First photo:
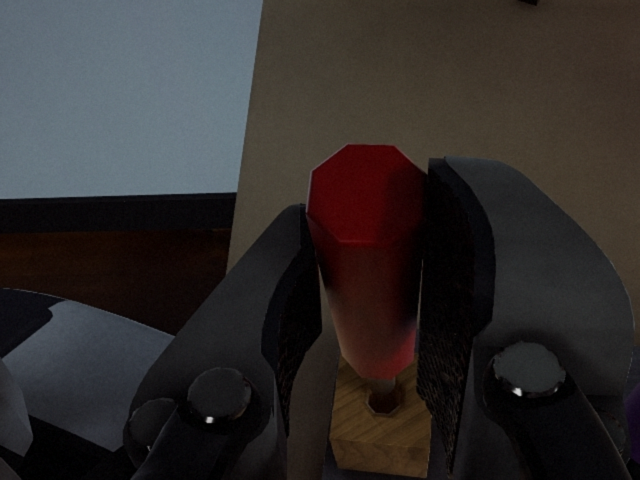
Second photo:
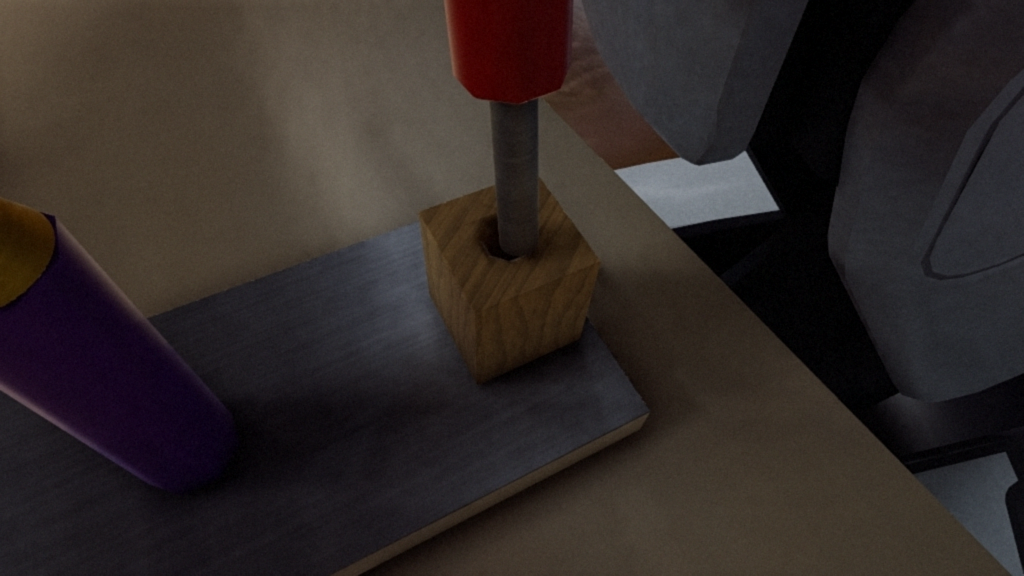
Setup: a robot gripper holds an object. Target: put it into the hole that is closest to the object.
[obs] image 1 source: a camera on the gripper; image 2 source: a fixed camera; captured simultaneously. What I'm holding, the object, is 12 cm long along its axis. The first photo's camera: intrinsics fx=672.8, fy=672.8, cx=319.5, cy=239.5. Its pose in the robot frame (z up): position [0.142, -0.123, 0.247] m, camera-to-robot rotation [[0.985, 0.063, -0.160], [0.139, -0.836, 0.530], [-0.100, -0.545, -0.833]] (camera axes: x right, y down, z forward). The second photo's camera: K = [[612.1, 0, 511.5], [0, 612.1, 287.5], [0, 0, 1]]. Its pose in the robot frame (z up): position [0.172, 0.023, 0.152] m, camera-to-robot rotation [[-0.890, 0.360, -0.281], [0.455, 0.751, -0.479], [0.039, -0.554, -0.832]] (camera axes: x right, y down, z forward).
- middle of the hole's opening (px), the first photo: (383, 395)
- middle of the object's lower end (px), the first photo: (381, 382)
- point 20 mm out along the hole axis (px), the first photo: (381, 370)
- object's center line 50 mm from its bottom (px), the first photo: (377, 333)
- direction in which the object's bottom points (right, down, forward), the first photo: [0.10, 0.43, 0.90]
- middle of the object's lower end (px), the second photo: (519, 243)
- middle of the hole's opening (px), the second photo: (507, 235)
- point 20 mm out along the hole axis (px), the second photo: (511, 170)
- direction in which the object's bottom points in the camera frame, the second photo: [0.04, 0.64, 0.77]
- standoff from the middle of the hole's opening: 1.1 mm
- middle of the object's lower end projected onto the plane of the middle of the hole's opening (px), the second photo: (519, 246)
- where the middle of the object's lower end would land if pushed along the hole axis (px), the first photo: (381, 383)

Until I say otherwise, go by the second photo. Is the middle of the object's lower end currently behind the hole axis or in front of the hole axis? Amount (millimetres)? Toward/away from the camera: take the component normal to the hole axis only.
in front, 2.8 mm

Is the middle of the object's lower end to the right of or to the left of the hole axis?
right

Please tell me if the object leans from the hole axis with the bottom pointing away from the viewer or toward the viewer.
toward

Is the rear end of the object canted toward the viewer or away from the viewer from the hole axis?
away

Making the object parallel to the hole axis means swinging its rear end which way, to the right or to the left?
right

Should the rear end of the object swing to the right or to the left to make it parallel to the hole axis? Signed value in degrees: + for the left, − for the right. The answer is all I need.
-5

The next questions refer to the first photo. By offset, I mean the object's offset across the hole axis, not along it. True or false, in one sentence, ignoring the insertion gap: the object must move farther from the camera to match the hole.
False, it must not move farther from the camera.

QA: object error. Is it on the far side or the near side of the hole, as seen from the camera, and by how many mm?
Far side, 3.8 mm
